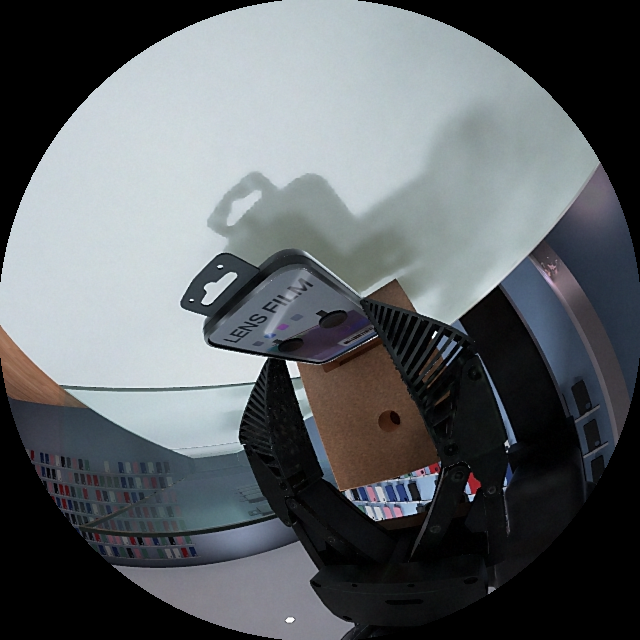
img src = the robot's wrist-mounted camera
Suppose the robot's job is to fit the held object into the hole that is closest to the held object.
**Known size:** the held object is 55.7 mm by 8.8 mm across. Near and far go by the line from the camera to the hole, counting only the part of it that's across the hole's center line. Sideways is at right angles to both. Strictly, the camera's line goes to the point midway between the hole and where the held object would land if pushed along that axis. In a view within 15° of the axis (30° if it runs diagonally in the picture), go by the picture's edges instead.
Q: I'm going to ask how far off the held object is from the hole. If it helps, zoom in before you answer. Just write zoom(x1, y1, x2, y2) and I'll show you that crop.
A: zoom(160, 150, 500, 490)
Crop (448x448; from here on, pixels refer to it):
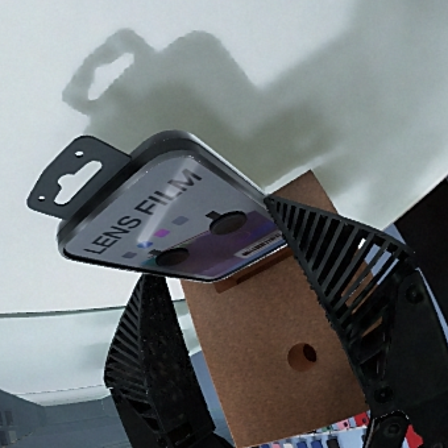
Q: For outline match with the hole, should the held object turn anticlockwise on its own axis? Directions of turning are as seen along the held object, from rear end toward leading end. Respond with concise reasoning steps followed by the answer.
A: Across its leading end, its midline runs from (217, 274) to (294, 231)
Matched to the hole, that would run from (217, 275) to (294, 230)
So it's rolled about 2° clockwise
Answer: Yes
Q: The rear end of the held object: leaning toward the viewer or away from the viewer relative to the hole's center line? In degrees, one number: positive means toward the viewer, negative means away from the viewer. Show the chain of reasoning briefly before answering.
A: If it were straight, the held object would be seen about 26° from end-on
It's seen about 27° from end-on
Its rear end leans 27 - 26 = 1° away from the viewer, so its leading end points toward the viewer
Answer: -1
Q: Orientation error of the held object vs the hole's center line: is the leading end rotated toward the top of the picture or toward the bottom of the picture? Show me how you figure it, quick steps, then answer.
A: Leading end at (254, 254)
50 mm back along its center line: (194, 232)
If it were straight, that would be at (200, 225)
The difference has a component of 8.9 px toward the bottom of the picture
At about 2.81 px/mm, that's 8.9 / 2.81 = 3.2 mm
Its rear end leans asin(3.2 / 50) = 4° that way, so its leading end points toward the top of the picture
Answer: Up
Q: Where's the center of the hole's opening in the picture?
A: (260, 258)
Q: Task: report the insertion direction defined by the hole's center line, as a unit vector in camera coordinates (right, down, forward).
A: [0.51, 0.29, 0.81]
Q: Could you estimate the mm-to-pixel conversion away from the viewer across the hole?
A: 1.7
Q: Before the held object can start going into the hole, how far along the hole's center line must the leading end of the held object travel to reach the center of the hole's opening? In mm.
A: 8.3 mm
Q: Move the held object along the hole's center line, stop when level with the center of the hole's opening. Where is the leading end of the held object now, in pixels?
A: (260, 257)
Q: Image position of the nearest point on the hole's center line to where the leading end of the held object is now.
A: (254, 254)
